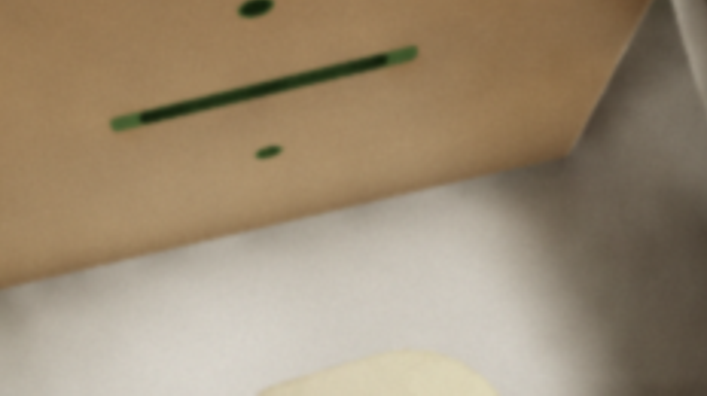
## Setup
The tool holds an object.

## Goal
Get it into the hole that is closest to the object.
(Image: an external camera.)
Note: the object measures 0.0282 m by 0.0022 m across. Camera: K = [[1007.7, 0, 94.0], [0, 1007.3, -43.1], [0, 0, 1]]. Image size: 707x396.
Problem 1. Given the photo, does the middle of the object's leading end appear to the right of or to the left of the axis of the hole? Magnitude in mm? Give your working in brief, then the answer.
Leading end at [332, 368], hole at [263, 89]
Gap along the axis ≈ 31.1 mm
Pushed straight in, it lands at [247, 85]
Its miss has a component of 13.8 px to the left
Scale that way ≈ 8.82 px/mm
Offset = 13.8 / 8.82 = 1.6 mm
=> 1.6 mm left
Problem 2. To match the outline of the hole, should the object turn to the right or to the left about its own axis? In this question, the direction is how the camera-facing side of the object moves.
Right
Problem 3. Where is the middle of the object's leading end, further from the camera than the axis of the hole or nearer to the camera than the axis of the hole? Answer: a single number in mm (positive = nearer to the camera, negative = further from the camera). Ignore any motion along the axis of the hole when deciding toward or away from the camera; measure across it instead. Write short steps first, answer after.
Leading end at [332, 368], hole at [263, 89]
Gap along the axis ≈ 31.1 mm
Pushed straight in, it lands at [247, 85]
Its miss has a component of 8.0 px nearer to the camera
Scale that way ≈ 3.87 px/mm
Offset = 8.0 / 3.87 = 2.1 mm
=> 2.1
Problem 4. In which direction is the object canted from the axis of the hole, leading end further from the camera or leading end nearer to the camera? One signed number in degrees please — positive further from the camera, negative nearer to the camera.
7
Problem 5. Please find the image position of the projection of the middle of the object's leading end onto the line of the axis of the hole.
[349, 369]
